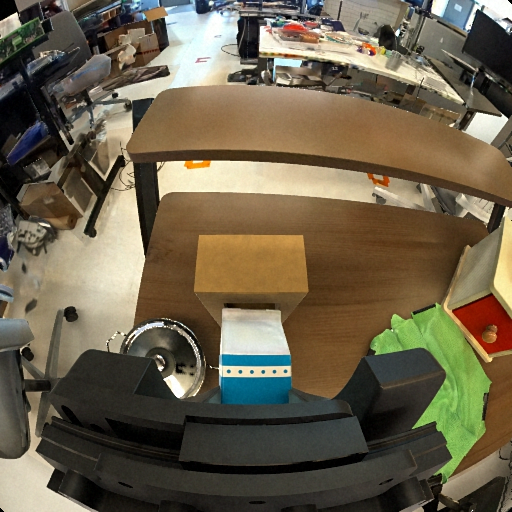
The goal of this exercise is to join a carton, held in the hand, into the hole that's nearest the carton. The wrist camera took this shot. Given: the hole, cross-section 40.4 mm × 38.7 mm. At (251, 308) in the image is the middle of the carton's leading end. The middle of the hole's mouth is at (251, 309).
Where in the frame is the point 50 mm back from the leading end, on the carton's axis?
(252, 386)
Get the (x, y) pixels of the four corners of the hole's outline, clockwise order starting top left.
(222, 303), (281, 302), (275, 313), (226, 314)
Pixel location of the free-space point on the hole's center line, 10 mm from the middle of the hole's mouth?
(251, 322)
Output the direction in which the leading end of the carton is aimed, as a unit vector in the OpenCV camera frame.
[-0.01, -0.91, 0.41]
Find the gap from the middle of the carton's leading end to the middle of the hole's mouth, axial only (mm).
5.2 mm
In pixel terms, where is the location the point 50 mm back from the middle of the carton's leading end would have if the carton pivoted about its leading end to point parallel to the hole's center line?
(252, 386)
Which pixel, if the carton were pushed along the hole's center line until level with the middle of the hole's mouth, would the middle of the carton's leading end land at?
(251, 301)
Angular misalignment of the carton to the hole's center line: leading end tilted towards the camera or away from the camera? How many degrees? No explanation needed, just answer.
0°
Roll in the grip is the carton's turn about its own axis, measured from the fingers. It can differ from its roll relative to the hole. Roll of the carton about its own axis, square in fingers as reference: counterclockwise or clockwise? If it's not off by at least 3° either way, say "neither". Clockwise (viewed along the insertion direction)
Clockwise
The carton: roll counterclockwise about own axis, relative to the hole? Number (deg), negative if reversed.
-7
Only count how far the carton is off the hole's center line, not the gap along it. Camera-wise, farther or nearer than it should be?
Nearer
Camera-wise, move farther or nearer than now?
Farther
